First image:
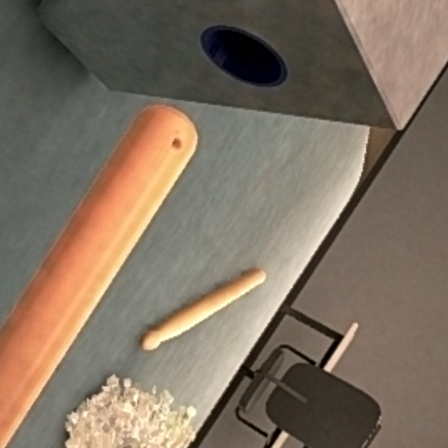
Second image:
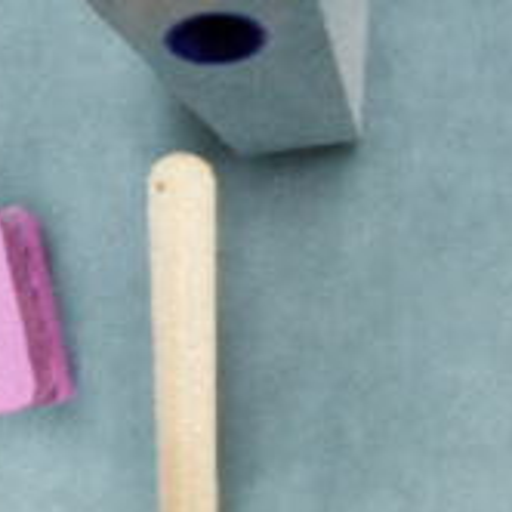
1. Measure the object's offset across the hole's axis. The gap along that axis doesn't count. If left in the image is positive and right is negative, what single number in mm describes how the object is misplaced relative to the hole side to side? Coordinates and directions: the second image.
+8 mm
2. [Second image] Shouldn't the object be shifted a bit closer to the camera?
Yes
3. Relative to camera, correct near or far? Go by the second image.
Near
